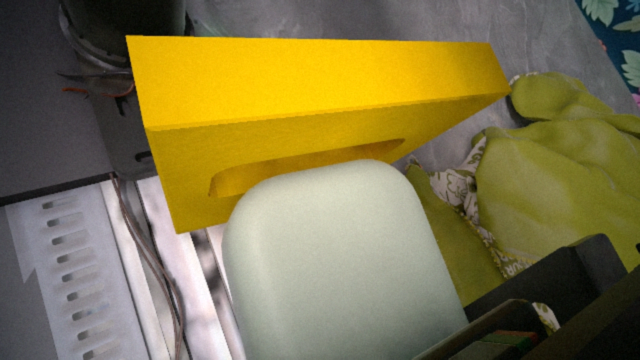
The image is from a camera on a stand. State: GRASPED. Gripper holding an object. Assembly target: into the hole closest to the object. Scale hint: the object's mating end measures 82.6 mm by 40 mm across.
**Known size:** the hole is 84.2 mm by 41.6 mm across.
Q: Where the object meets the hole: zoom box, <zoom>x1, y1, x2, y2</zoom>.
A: <zoom>170, 10, 520, 360</zoom>
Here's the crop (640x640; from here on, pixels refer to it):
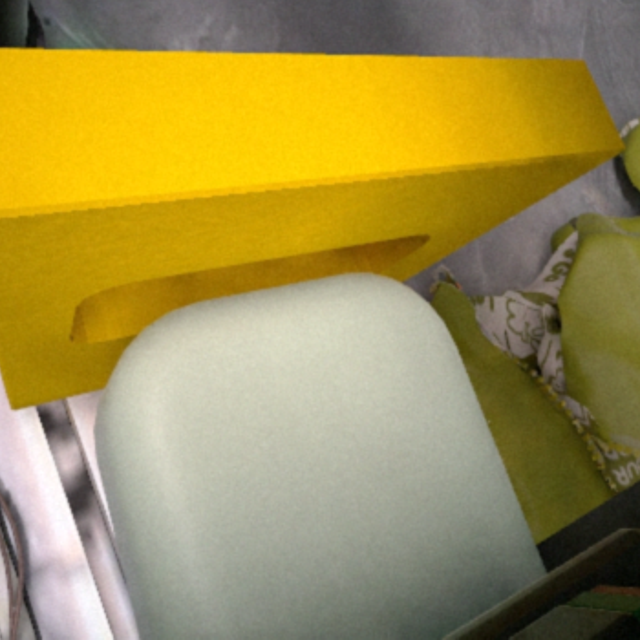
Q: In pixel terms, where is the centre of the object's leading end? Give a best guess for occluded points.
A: [254, 304]
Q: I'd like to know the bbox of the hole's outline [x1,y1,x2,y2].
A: [67, 229, 447, 349]
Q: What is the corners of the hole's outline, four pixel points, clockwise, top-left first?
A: [79, 290], [447, 229], [357, 288], [67, 349]
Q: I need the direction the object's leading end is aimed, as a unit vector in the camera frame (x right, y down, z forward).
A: [-0.30, -0.93, 0.21]
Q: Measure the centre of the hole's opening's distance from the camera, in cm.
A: 13.1 cm
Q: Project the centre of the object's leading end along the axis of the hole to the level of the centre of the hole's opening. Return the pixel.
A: [251, 295]
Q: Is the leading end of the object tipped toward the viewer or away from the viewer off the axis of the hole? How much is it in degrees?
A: away, 1°
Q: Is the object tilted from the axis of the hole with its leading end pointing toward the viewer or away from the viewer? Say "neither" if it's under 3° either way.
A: neither
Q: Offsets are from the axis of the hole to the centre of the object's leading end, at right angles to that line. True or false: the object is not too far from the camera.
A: False
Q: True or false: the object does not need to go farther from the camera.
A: True
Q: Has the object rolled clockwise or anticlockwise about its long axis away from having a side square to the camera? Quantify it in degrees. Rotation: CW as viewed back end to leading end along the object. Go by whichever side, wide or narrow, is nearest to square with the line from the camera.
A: clockwise, 25°
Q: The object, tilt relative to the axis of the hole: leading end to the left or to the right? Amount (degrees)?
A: left, 1°
